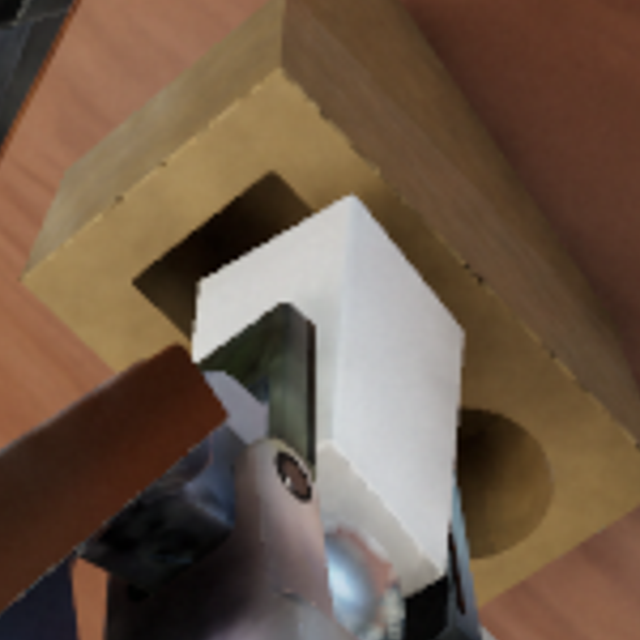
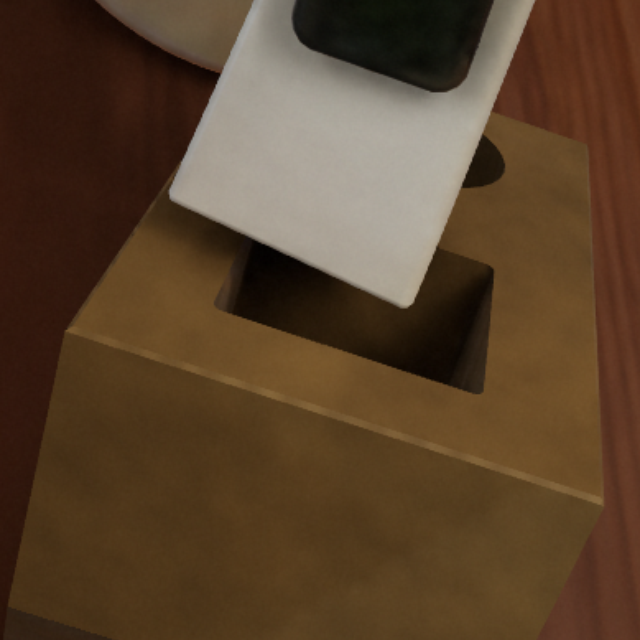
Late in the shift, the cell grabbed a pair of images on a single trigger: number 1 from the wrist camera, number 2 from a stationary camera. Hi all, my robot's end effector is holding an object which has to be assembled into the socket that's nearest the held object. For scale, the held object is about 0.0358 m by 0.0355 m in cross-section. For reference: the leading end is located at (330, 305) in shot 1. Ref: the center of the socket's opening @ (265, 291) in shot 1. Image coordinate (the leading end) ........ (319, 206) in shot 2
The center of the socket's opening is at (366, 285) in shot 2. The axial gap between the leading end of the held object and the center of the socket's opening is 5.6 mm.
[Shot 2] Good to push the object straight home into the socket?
No. Swing the object's rear end 4 degrees left, pivoting on its leading end. Twist it 6 degrees counterclockwise, as seen from its rear end. Move the object 9.9 mm right and 7.6 mm toward the camera. Then slide it straight in.
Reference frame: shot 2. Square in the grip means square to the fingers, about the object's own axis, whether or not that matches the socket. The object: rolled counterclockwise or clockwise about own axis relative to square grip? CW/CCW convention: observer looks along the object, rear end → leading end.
clockwise
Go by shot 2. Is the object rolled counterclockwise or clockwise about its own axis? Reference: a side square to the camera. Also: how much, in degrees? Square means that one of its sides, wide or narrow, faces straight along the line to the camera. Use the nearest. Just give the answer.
clockwise, 5 degrees
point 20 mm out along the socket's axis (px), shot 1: (260, 355)
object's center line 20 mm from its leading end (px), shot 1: (325, 376)
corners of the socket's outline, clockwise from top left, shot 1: (129, 281), (272, 167), (403, 301), (258, 407)
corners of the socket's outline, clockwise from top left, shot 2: (268, 190), (495, 267), (482, 396), (209, 307)
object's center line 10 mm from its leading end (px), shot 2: (343, 147)
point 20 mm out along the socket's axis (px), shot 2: (409, 162)
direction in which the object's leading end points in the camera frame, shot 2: [-0.38, 0.79, 0.49]
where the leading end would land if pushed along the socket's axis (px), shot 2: (309, 239)
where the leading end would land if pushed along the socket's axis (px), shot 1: (330, 288)
